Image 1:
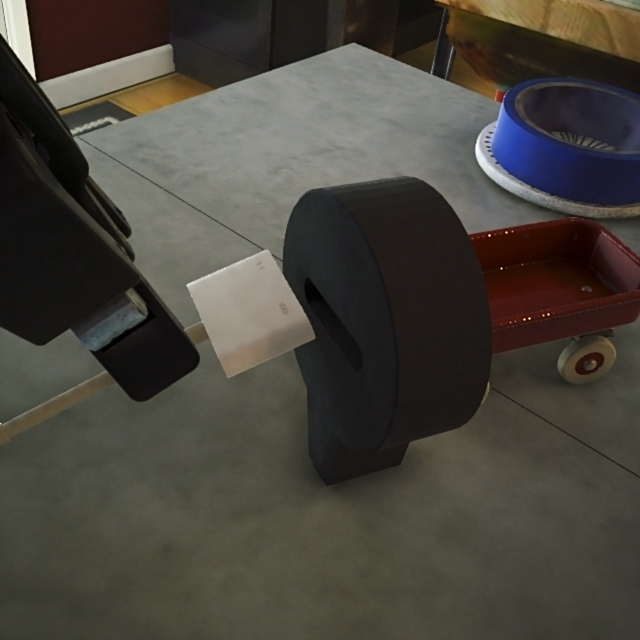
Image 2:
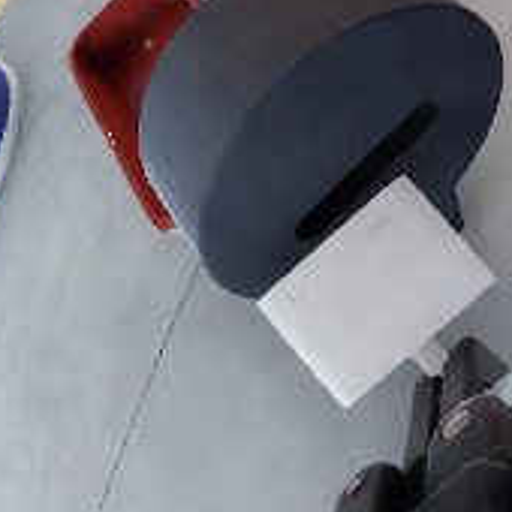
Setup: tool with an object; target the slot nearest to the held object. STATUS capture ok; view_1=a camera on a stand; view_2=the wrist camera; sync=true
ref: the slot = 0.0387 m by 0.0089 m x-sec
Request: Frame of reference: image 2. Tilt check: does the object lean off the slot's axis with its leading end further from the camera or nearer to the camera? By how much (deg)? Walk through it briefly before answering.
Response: If it were straight, the object would be seen about 62° from end-on
It's seen about 81° from end-on
Its tail end leans 81 - 62 = 19° further from the camera, so its leading end points nearer to the camera
Answer: Nearer, 19°

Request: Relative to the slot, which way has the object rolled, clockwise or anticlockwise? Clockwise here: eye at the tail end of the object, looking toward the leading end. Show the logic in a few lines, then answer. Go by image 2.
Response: Across its leading end, its midline runs from [259, 304] to [404, 175]
Matched to the slot, that would run from [260, 303] to [404, 175]
So it's rolled about 2° clockwise
Answer: Clockwise

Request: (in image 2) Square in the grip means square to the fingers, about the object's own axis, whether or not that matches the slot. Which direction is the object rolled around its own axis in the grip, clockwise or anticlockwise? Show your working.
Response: Across its leading end, its midline runs from [259, 304] to [404, 175]
Square in the fingers, that would run from [265, 302] to [401, 174]
So it's rolled about 10° clockwise
Answer: Clockwise
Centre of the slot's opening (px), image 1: [331, 322]
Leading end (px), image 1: [290, 291]
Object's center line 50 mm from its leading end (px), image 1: [125, 365]
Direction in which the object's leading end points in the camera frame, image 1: [0.91, -0.41, 0.11]
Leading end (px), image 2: [330, 240]
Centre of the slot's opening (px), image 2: [368, 170]
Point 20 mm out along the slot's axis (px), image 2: [433, 239]
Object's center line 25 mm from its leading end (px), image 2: [416, 341]
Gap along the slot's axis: 6.4 mm
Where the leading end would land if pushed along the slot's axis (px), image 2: [311, 218]
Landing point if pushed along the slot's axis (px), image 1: [311, 287]

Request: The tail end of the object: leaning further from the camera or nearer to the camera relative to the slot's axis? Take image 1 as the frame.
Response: Further

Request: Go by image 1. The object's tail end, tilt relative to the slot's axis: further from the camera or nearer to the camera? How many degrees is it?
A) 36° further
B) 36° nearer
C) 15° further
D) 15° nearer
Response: C
